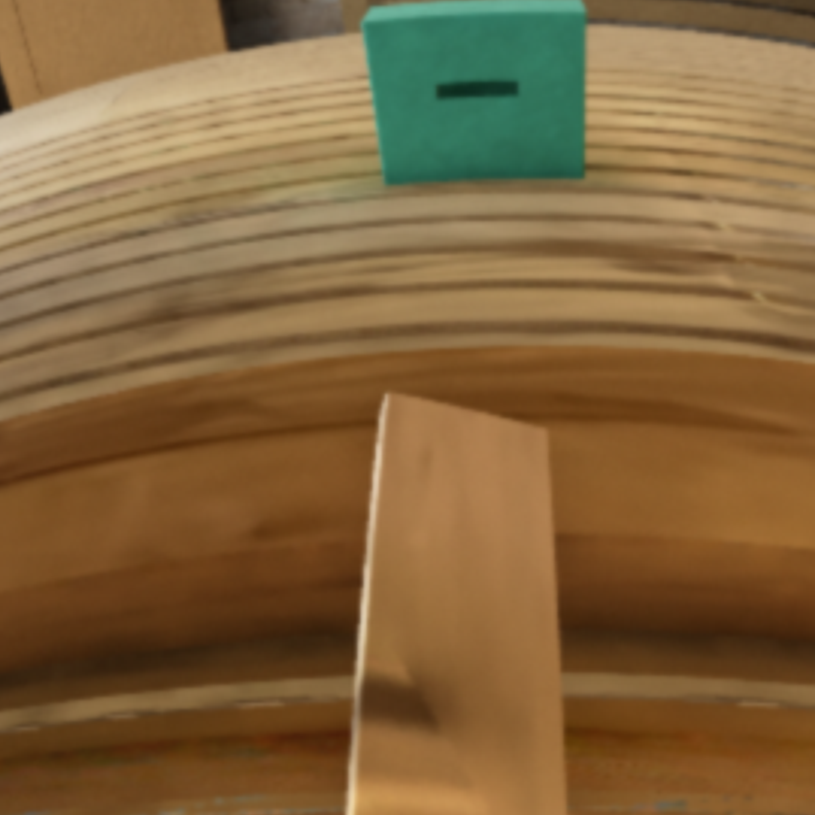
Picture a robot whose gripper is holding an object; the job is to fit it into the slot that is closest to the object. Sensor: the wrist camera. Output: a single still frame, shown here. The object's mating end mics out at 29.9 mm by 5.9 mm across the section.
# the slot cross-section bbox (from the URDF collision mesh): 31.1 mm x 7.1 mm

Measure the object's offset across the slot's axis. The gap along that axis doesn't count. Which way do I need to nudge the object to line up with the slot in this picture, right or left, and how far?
Left, 2 mm

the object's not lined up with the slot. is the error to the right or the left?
to the right

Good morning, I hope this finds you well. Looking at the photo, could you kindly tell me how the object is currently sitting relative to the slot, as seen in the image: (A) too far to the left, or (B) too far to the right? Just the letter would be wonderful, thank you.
B

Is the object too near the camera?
Yes

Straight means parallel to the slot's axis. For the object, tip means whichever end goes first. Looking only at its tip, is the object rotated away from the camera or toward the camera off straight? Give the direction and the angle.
Toward the camera, 3°

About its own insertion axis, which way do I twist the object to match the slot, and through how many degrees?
Counterclockwise, through 20 degrees.
